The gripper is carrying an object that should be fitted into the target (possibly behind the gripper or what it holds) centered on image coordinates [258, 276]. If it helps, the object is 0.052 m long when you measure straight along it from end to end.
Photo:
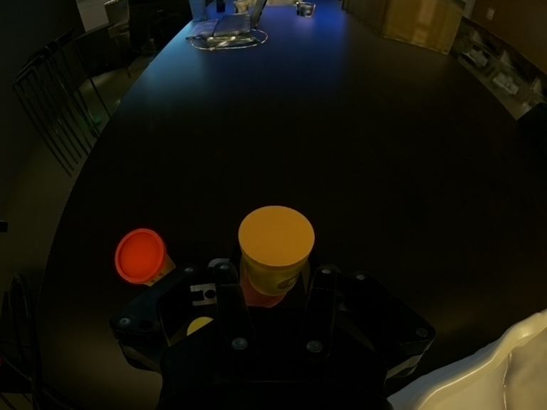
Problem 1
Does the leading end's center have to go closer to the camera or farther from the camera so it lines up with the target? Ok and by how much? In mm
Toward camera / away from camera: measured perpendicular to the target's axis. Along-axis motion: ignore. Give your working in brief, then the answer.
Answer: Leading end at (272, 274), target at (258, 276)
Gap along the axis ≈ 13.7 mm
Pushed straight in, it lands at (272, 278)
Its miss has a component of 3.2 px closer to the camera
Scale that way ≈ 1.15 px/mm
Offset = 3.2 / 1.15 = 2.8 mm
Final answer: 2.8 mm farther
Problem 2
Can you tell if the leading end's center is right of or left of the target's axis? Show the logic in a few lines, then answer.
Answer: Leading end at (272, 274), target at (258, 276)
Gap along the axis ≈ 13.7 mm
Pushed straight in, it lands at (272, 278)
Its miss has a component of 14.3 px right
Scale that way ≈ 1.21 px/mm
Offset = 14.3 / 1.21 = 11.8 mm
Final answer: right
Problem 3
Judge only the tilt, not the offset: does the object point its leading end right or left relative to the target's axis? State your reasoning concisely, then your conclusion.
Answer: Leading end at (272, 274)
50 mm back along its center line: (276, 235)
If it were straight, that would be at (273, 250)
The difference has a component of 4.6 px right
At about 1.69 px/mm, that's 4.6 / 1.69 = 2.7 mm
Its tail end leans asin(2.7 / 50) = 3° that way, so its leading end points left
Final answer: left
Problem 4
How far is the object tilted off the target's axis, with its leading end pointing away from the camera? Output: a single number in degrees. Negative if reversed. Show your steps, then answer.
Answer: If it were straight, the object would be seen about 16° from end-on
It's seen about 28° from end-on
Its tail end leans 28 - 16 = 12° farther from the camera, so its leading end points closer to the camera
Final answer: -12
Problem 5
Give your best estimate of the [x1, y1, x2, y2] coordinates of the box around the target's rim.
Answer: [231, 251, 285, 303]
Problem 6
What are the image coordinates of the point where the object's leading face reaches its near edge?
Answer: (275, 296)
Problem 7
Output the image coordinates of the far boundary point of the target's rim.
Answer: (256, 250)
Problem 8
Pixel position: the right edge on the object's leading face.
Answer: (296, 272)
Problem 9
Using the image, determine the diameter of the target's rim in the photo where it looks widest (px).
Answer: 55
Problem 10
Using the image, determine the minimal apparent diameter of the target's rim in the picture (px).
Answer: 52
